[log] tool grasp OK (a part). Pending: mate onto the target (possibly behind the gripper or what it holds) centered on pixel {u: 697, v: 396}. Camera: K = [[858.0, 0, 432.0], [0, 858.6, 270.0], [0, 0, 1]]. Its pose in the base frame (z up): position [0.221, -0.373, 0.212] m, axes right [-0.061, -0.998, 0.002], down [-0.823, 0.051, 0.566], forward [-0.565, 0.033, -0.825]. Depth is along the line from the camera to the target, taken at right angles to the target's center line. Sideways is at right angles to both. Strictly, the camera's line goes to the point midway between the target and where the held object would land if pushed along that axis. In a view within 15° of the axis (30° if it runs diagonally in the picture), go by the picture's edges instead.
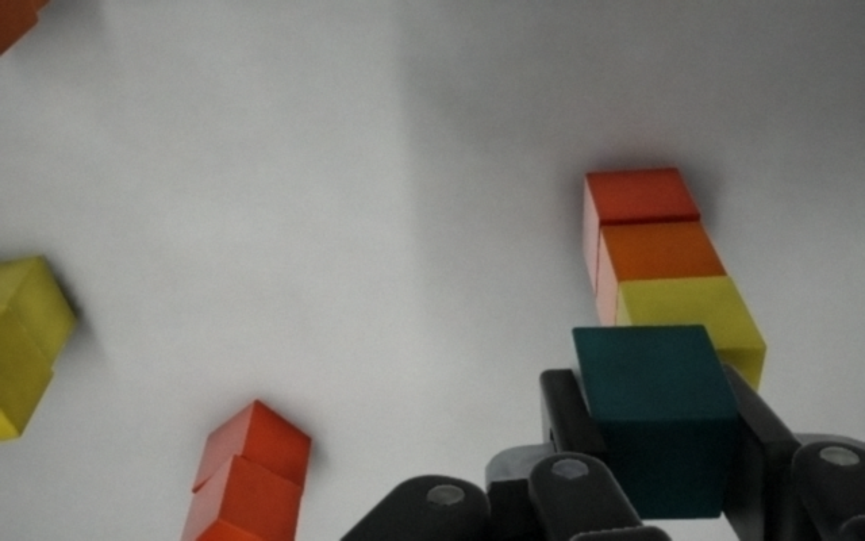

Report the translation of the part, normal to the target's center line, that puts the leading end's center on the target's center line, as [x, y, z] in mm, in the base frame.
[-12.3, -16.1, 0.0]

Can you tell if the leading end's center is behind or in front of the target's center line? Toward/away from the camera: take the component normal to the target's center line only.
In front

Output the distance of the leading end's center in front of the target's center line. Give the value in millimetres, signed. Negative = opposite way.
16.8

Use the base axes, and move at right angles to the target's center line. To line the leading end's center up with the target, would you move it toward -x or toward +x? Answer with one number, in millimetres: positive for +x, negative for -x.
-12.3

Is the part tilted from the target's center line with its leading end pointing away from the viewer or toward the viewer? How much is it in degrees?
1 degree away

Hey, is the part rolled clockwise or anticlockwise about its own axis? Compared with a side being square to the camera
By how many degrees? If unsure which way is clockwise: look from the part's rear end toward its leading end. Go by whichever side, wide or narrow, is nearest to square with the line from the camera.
18 degrees clockwise

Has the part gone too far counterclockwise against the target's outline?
No

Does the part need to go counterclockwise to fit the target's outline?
Yes

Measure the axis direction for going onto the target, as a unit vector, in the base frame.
[0.00, 0.00, -1.00]

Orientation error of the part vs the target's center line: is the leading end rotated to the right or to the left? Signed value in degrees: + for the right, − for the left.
0

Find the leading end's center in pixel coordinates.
(630, 375)

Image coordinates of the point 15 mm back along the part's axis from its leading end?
(647, 429)

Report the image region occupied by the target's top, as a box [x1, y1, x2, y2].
[631, 345, 769, 442]

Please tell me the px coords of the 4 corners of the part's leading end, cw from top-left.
(570, 325), (705, 322), (686, 421), (562, 424)

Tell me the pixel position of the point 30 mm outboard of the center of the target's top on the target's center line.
(740, 509)

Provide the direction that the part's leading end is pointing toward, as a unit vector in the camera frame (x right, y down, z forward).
[-0.01, -0.56, 0.83]

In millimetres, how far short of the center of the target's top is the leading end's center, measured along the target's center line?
6.3 mm

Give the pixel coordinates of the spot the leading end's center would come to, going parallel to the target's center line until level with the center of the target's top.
(624, 354)

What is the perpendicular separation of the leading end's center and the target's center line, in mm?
20.3
